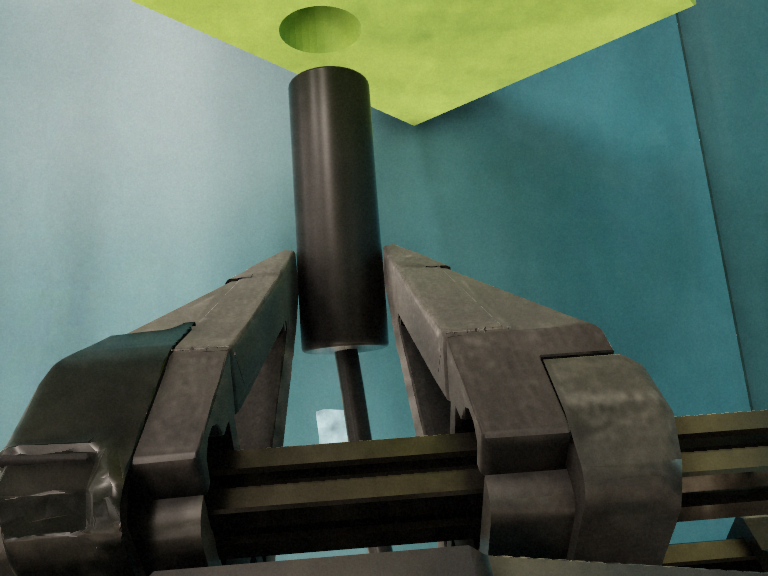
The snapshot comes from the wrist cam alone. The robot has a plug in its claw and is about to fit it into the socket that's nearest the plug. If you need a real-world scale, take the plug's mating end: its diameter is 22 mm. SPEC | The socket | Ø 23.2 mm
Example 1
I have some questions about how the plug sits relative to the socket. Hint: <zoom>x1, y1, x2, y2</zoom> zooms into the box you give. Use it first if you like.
<zoom>170, 0, 610, 440</zoom>
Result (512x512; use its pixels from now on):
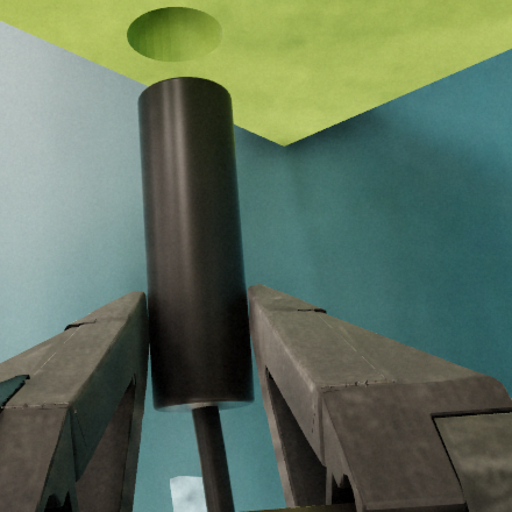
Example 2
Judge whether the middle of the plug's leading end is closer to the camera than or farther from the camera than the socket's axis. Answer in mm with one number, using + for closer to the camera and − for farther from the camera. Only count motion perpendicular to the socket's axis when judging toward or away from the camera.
3
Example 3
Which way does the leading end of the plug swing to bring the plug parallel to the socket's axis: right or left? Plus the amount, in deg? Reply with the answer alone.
0°
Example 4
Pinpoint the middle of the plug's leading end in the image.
(184, 99)
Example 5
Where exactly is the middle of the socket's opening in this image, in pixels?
(175, 36)
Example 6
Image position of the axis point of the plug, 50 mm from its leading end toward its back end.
(198, 307)
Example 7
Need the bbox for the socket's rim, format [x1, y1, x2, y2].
[126, 6, 222, 62]
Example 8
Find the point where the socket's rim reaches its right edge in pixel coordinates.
(223, 34)
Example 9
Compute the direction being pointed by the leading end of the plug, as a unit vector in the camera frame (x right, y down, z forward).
[-0.08, -0.98, 0.19]
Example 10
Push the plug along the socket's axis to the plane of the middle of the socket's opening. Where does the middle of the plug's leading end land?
(179, 28)
